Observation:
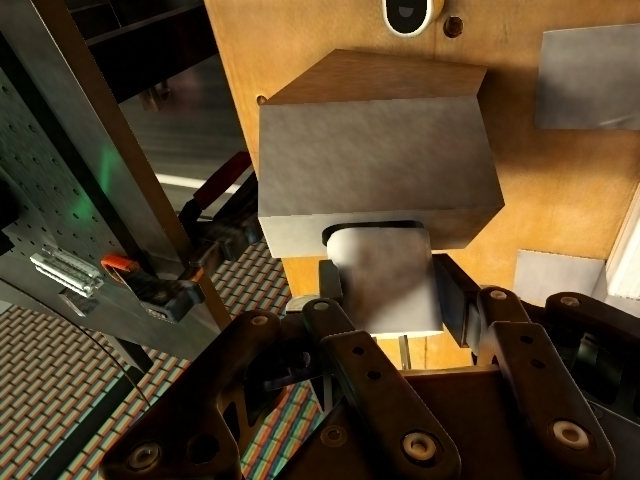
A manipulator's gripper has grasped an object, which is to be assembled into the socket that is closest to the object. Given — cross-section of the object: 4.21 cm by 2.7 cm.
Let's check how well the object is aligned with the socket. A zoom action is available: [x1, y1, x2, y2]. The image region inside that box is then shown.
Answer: [240, 140, 490, 390]
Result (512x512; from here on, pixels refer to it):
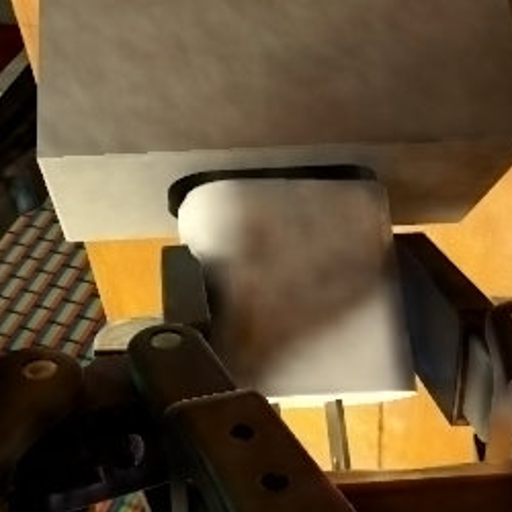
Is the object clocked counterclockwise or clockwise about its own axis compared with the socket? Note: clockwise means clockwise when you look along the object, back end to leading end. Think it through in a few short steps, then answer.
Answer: Across its leading end, its midline runs from (182, 201) to (372, 201)
Matched to the socket, that would run from (180, 207) to (378, 195)
So it's rolled about 10° clockwise
Answer: clockwise
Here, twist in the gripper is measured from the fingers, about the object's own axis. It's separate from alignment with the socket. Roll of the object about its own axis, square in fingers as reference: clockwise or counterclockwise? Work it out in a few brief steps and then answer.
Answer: Across its leading end, its midline runs from (182, 201) to (372, 201)
Square in the fingers, that would run from (180, 206) to (378, 196)
So it's rolled about 10° clockwise
Answer: clockwise
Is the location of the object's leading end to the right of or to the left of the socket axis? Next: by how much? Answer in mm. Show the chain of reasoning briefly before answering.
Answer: Leading end at (279, 201), socket at (269, 195)
Gap along the axis ≈ 1.5 mm
Pushed straight in, it lands at (279, 194)
Its miss has a component of 9.8 px right
Scale that way ≈ 4.75 px/mm
Offset = 9.8 / 4.75 = 2.1 mm
Answer: right, 2.1 mm
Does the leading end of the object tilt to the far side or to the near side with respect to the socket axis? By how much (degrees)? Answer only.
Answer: near side, 4°
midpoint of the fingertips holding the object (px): (288, 277)
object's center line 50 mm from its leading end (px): (307, 447)
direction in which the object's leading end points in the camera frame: [-0.06, -0.95, 0.32]
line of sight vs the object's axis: 72°
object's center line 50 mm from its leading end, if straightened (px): (308, 446)
